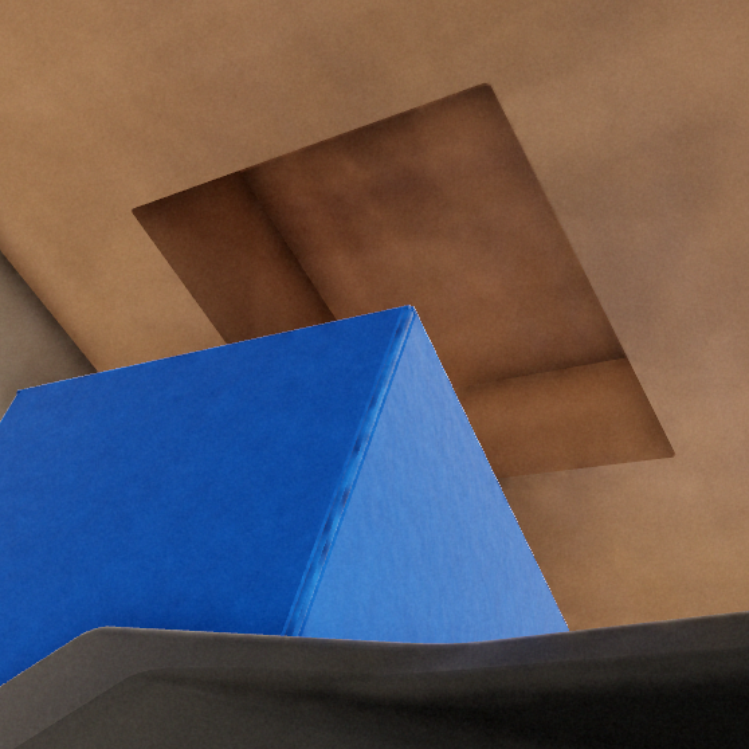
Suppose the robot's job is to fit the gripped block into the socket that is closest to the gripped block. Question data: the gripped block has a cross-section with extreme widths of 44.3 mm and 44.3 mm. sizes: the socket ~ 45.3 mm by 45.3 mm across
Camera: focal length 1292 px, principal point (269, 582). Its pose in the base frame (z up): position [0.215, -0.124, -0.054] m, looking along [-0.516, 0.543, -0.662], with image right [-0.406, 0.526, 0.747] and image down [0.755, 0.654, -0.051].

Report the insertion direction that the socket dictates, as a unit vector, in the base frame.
[-1.00, 0.00, 0.00]

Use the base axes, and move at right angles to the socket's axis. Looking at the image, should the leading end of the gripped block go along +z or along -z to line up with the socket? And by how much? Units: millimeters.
5 mm +z

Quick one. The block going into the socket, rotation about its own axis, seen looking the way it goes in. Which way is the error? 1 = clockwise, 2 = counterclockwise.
1

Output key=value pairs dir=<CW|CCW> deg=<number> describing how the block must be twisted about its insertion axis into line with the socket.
dir=CCW deg=6

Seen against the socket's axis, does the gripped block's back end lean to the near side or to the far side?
Near side

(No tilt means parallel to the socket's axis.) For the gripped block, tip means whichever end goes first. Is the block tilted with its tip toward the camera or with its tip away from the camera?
It's tilted 5° with its tip away from the camera.

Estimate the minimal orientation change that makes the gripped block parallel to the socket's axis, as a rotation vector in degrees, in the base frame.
[0, 8, -1]

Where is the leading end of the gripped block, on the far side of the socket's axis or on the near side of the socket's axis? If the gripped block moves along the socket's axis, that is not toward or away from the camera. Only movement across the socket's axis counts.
Far side

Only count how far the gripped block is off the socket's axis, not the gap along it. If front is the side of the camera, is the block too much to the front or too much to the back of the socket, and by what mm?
Too much to the back, 7 mm.

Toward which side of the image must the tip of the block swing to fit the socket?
Right

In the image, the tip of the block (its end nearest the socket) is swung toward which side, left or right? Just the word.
left

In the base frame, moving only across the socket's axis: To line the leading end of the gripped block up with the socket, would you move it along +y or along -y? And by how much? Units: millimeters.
4 mm -y

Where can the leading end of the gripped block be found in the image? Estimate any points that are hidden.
(299, 515)

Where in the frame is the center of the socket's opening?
(398, 330)

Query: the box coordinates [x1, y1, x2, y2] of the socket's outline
[129, 81, 677, 497]

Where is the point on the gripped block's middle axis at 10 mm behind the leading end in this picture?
(270, 589)

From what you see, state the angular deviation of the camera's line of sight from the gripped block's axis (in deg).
51

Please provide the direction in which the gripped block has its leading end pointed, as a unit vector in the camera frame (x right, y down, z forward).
[0.29, -0.75, 0.59]

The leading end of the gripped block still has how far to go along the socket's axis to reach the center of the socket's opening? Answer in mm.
22 mm

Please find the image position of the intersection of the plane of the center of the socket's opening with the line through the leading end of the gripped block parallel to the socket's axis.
(377, 370)
